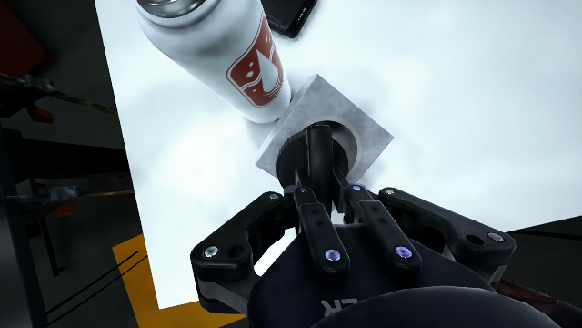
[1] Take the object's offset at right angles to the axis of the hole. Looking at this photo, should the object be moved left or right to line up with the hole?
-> It should be moved right.
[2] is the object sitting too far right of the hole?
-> no
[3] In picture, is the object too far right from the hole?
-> No
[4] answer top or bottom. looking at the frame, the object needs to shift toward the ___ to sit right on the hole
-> top
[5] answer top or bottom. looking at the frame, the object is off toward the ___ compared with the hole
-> bottom
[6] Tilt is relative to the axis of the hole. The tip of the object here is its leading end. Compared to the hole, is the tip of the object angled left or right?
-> Right.
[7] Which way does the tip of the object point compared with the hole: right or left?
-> Right
